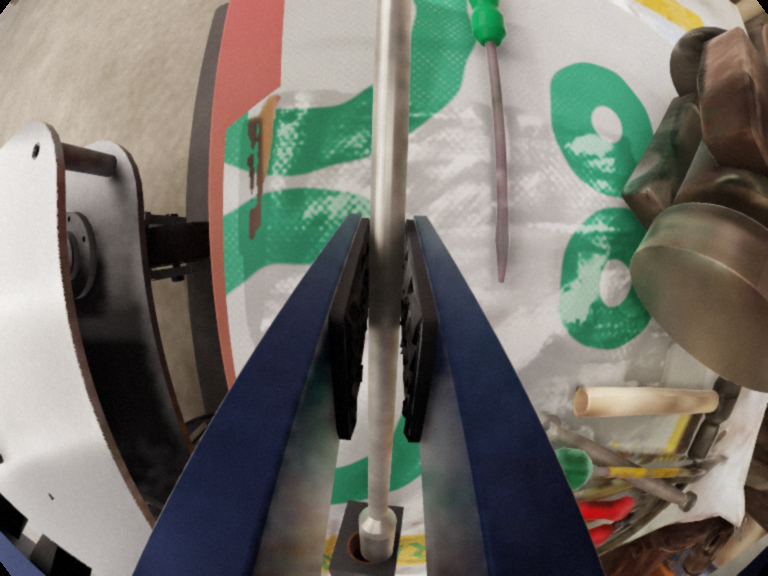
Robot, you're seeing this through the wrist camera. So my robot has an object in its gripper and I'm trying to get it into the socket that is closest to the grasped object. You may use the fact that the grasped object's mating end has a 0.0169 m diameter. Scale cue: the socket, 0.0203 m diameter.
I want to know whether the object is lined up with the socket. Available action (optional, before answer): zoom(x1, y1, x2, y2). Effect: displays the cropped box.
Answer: zoom(320, 466, 430, 576)
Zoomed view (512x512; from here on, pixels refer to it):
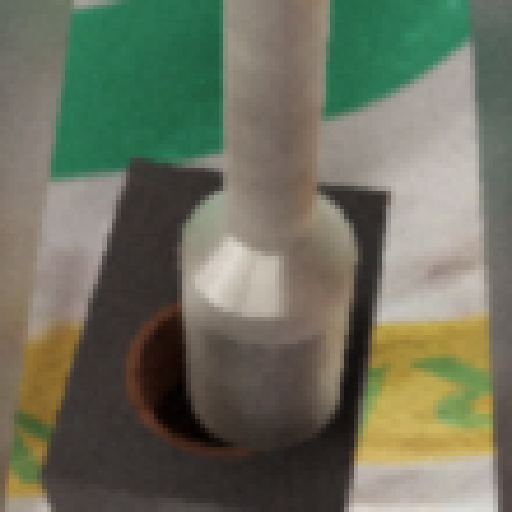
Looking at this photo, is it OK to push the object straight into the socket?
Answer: No. Shift the object 4.1 mm left and 3.2 mm away from the camera. Then push it straight in.
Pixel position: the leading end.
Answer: [263, 389]
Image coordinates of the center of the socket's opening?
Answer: [225, 371]
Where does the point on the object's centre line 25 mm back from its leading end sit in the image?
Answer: [266, 300]
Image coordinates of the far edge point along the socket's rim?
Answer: [223, 299]
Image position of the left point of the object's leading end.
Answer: [188, 391]
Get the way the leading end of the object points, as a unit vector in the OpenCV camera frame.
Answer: [-0.03, 0.93, 0.36]
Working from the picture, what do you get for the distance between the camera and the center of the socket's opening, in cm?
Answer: 19.0 cm
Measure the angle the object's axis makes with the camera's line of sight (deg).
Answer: 23.0
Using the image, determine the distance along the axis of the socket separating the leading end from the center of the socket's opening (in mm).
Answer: 1.3
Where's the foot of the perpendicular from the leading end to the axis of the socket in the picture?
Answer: [225, 367]
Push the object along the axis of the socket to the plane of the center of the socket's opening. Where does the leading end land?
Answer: [263, 393]
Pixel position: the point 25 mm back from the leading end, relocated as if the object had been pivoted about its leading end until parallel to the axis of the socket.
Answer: [261, 296]
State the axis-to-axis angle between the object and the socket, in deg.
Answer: 1.5
